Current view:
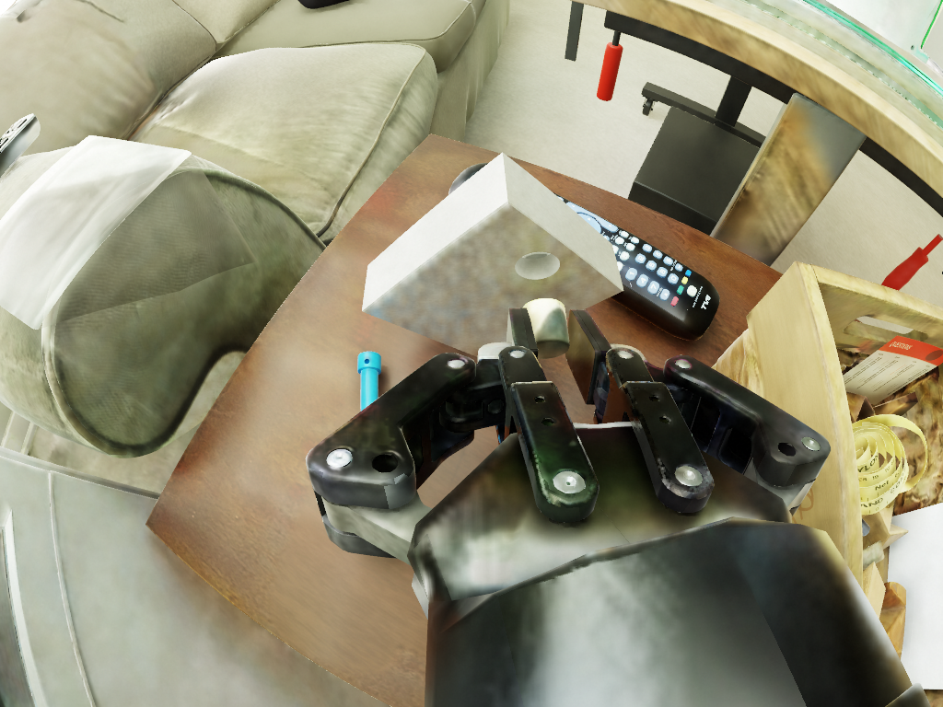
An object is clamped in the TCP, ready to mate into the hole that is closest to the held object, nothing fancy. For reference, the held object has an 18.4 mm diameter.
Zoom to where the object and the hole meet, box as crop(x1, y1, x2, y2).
crop(440, 200, 610, 370)
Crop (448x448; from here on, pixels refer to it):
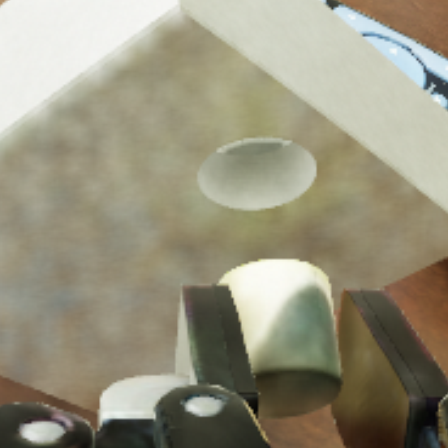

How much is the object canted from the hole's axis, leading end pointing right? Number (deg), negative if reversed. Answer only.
+0.1

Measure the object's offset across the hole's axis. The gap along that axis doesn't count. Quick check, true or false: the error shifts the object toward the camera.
False

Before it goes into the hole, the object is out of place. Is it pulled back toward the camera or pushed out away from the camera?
Pushed out
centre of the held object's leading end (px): [271, 285]
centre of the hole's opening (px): [257, 175]
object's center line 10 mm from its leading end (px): [277, 340]
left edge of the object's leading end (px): [213, 291]
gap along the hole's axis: 17.2 mm
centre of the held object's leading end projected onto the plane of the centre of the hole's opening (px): [260, 198]
